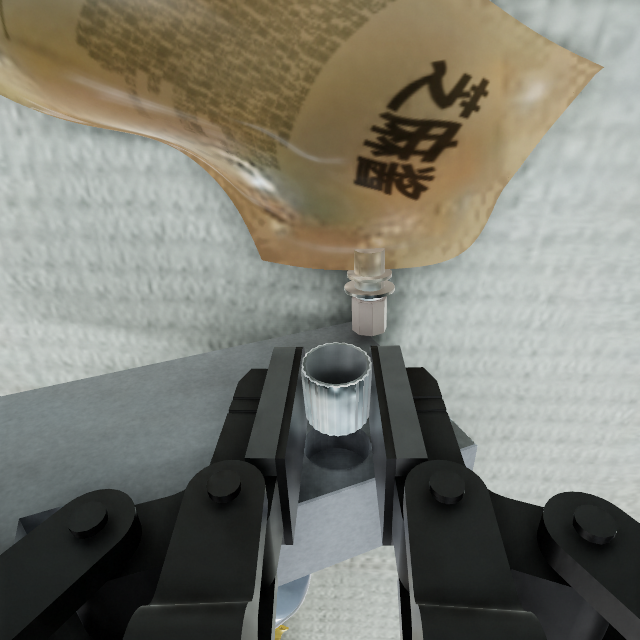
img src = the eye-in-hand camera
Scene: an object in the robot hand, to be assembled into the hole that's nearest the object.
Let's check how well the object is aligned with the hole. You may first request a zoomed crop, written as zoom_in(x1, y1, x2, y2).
zoom_in(270, 310, 440, 480)
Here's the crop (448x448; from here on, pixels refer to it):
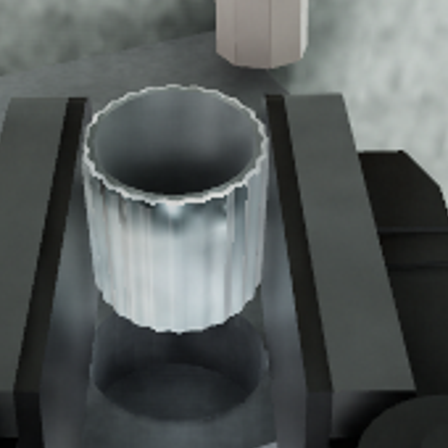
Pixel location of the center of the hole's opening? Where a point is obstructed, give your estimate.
(176, 354)
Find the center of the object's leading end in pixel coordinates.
(177, 273)
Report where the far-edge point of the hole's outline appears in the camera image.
(176, 294)
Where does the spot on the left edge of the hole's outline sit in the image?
(86, 353)
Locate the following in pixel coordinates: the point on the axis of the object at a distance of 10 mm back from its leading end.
(175, 191)
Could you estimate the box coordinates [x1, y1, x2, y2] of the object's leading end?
[93, 215, 262, 339]
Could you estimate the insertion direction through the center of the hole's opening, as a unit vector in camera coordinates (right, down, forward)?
[0.02, 0.88, 0.48]
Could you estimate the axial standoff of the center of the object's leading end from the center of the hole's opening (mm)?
10
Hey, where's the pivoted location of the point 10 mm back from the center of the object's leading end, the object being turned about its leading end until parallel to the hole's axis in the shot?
(178, 184)
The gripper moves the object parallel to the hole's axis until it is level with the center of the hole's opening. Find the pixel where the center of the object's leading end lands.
(177, 353)
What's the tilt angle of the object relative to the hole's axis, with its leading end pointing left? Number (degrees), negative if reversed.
-1
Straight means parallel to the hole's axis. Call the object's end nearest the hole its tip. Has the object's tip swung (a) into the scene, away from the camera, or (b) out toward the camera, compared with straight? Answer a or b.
a
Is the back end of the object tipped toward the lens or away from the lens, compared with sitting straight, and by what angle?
Toward the lens, 6°
